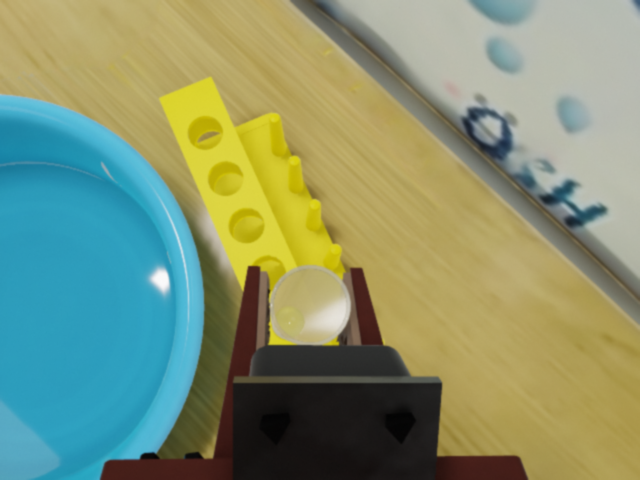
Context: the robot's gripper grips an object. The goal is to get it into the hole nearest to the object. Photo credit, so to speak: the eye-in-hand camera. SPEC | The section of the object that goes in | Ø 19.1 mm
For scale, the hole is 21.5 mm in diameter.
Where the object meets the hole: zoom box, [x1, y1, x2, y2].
[230, 270, 330, 370]
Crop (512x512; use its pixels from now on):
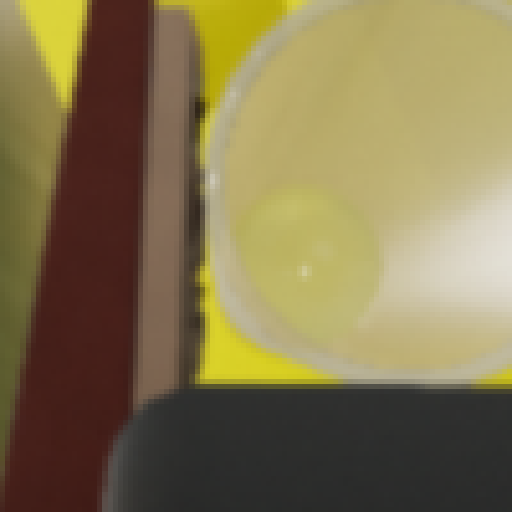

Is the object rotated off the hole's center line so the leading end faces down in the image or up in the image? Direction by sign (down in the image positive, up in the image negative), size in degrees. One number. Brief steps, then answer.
Leading end at [300, 268]
50 mm back along its center line: [313, 258]
If it were straight, that would be at [286, 260]
The difference has a component of 2.8 px up in the image
At about 10.49 px/mm, that's 2.8 / 10.49 = 0.3 mm
Its rear end leans asin(0.3 / 50) = 0° that way
Answer: 0

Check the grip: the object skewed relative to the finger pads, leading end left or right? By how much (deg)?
0°
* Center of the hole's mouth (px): [304, 269]
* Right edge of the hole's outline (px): [400, 269]
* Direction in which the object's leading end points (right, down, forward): [-0.08, 0.16, 0.98]
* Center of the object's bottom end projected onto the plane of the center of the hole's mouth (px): [301, 269]
